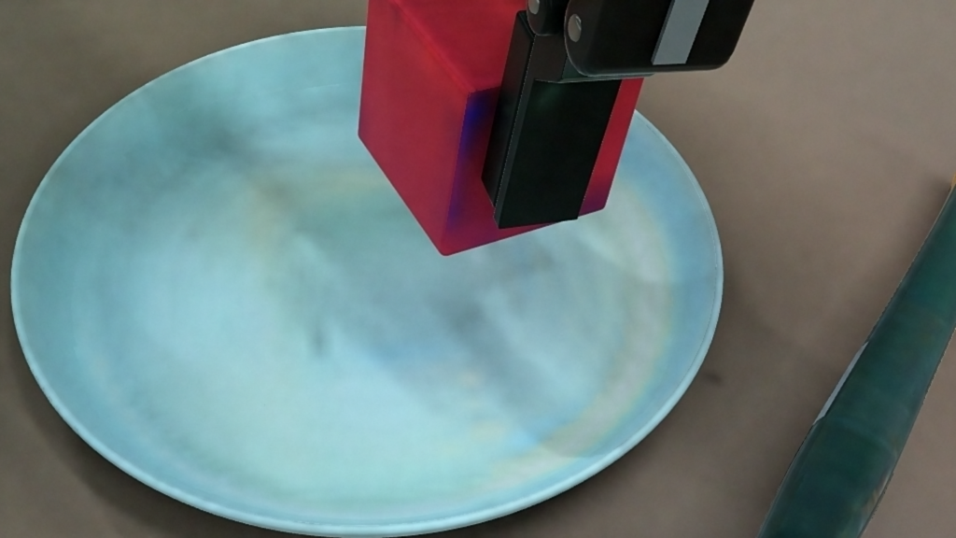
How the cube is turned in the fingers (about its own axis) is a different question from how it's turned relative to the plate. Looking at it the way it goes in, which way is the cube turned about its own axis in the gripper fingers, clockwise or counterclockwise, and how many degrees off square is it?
13° counterclockwise
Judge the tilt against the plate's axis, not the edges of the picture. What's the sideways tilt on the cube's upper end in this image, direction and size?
Right, 5°
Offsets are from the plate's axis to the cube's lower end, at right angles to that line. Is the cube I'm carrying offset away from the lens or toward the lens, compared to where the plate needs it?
It's offset away from the lens.
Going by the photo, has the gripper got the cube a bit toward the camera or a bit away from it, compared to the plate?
A bit away from the camera, 8.7 mm.
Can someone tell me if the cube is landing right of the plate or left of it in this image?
It's landing right of it.
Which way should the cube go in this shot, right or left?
It should go left.
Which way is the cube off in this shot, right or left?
It's off to the right.
